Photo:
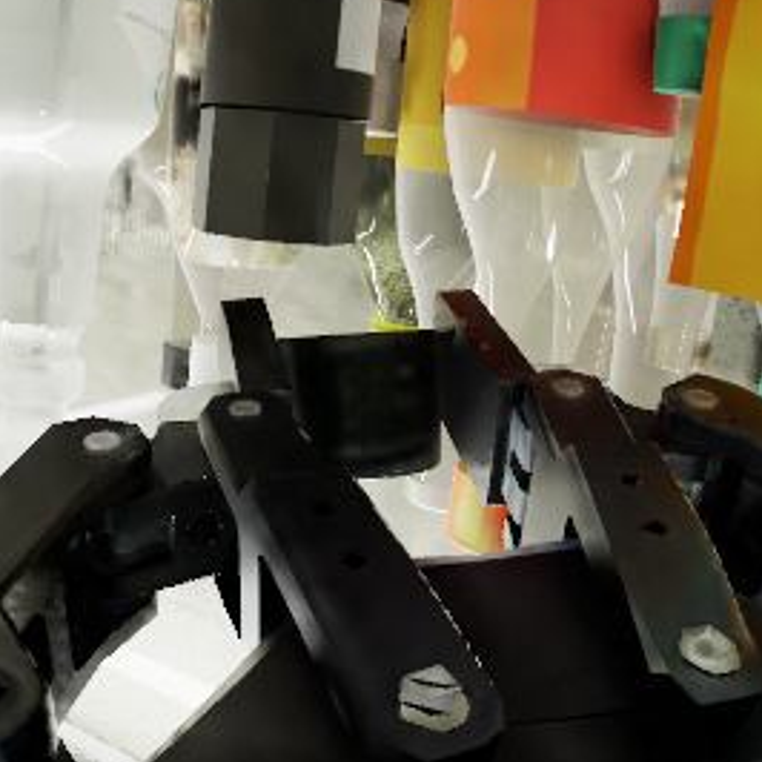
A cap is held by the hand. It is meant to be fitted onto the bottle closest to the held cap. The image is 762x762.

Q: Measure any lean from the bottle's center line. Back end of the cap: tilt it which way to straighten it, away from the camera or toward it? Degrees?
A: Away from the camera, 11°
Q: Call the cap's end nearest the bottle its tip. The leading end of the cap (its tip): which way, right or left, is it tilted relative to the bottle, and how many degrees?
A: Left, 10°
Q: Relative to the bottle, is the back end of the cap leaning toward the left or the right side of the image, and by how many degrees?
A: Toward the right side, 10 degrees
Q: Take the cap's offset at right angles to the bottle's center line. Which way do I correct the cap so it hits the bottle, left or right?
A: left
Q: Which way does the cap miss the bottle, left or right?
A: right
